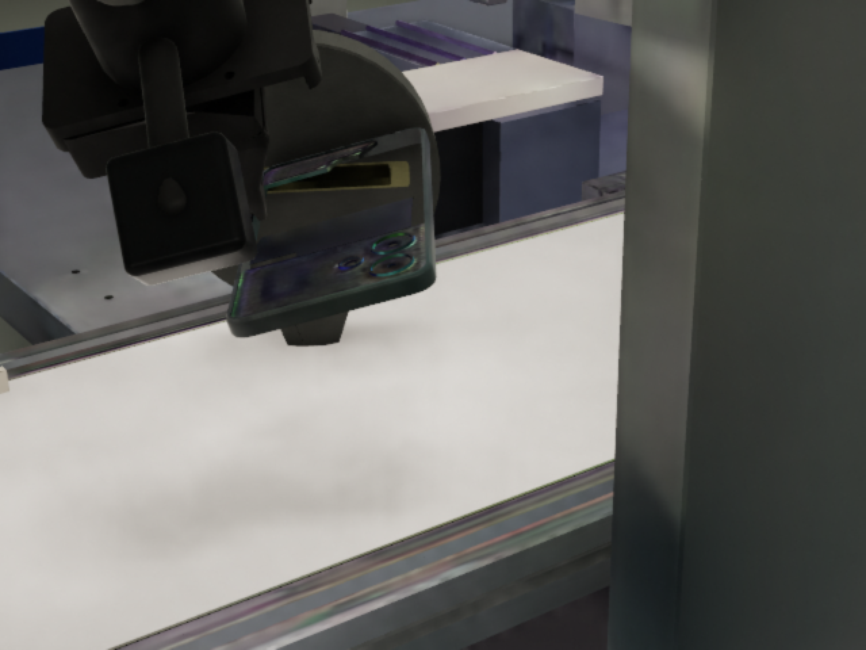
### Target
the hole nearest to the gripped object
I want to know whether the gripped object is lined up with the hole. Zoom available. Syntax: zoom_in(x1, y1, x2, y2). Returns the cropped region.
zoom_in(200, 20, 610, 430)
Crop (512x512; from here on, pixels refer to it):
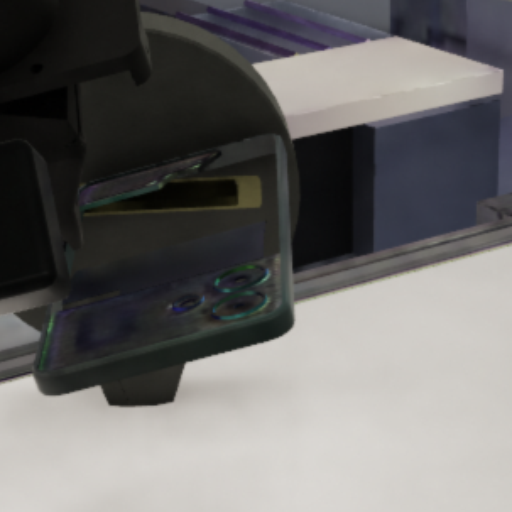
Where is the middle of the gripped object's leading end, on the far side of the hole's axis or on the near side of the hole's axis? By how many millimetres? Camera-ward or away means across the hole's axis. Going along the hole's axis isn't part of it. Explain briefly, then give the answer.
Leading end at (180, 166), hole at (128, 197)
Gap along the axis ≈ 4.4 mm
Pushed straight in, it lands at (180, 162)
Its miss has a component of 33.7 px to the near side
Scale that way ≈ 2.64 px/mm
Offset = 33.7 / 2.64 = 12.8 mm
=> 12.8 mm to the near side
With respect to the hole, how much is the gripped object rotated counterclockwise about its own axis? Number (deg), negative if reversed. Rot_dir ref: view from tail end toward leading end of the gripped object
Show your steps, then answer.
Across its leading end, its midline runs from (89, 190) to (272, 141)
Matched to the hole, that would run from (84, 168) to (276, 163)
So it's rolled about 14° counterclockwise
=> 14
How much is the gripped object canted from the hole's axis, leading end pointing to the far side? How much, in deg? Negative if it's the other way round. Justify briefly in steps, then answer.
If it were straight, the gripped object would be seen about 18° from end-on
It's seen about 18° from end-on
Its tail end leans 18 - 18 = 0°
=> 0
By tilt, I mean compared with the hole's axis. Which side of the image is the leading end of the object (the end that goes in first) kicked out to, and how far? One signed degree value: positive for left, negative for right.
-3°
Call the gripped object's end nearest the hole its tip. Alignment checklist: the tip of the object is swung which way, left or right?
right
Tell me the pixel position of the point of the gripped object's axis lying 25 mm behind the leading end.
(177, 187)
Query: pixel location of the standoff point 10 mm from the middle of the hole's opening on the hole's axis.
(128, 206)
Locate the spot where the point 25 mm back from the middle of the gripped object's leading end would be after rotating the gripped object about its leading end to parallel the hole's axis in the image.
(182, 188)
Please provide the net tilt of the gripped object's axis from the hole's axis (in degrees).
3
